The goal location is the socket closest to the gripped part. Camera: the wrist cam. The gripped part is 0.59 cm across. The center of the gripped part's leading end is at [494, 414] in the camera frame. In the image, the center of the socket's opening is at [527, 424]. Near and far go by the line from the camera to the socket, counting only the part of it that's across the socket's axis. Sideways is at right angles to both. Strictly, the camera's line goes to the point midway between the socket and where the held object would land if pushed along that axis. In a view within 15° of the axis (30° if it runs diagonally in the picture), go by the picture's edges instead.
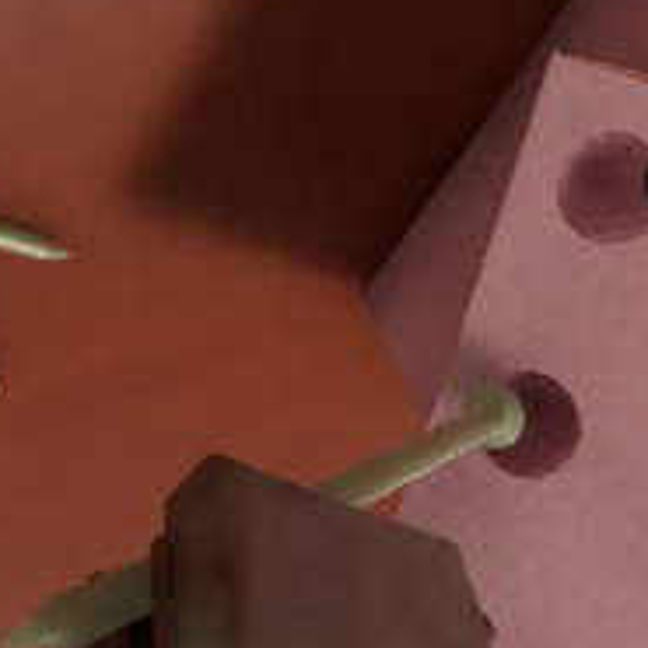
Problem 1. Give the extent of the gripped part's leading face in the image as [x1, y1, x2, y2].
[464, 382, 525, 446]

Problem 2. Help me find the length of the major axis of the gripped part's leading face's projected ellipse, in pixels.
66

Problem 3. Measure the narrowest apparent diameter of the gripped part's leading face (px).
59

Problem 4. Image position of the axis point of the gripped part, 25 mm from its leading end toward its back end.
[356, 485]

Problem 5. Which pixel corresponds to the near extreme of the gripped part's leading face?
[521, 400]

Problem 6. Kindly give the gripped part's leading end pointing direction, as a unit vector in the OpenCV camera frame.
[0.46, 0.06, 0.88]

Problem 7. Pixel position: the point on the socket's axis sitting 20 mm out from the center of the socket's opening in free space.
[429, 477]

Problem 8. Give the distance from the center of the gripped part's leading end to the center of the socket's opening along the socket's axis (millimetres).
0.8

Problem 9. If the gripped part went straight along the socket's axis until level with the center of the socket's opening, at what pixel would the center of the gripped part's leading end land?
[498, 412]

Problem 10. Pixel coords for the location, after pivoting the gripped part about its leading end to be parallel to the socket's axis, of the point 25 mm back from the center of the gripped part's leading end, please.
[357, 479]

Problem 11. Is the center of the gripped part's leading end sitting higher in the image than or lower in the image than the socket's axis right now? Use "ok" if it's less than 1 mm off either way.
Higher

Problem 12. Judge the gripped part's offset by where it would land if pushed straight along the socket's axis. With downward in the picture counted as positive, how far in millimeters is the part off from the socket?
-2.2 mm

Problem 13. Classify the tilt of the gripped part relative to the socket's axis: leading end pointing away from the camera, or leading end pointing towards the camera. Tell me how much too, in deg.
1 deg towards

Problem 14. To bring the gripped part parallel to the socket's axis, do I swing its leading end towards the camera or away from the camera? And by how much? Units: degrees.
1 deg away

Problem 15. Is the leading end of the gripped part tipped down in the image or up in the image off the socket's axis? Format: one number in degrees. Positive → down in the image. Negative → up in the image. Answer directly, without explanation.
-1

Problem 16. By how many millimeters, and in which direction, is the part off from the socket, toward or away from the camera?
2.0 mm away from the camera

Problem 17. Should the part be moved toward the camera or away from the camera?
toward the camera

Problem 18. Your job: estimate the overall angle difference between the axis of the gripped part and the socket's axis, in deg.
1
